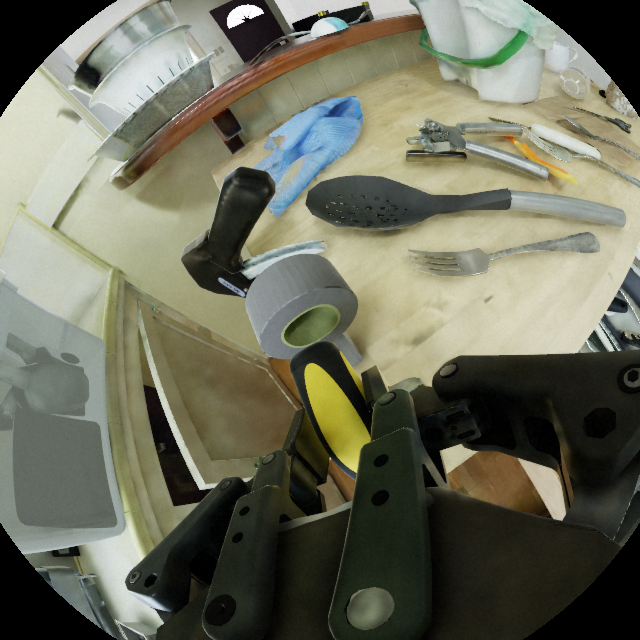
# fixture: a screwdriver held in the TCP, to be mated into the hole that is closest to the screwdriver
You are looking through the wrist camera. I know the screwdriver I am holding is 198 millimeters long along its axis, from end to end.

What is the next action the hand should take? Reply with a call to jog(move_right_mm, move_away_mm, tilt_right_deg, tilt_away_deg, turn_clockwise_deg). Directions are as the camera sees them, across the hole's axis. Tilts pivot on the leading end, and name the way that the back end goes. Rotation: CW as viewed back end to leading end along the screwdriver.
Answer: jog(5.9, 6.2, 1, -16, 0)
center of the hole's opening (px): (311, 327)
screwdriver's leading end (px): (308, 348)
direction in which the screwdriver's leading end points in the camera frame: [-0.46, -0.84, 0.28]
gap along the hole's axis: 12.3 mm
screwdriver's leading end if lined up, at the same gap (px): (322, 347)
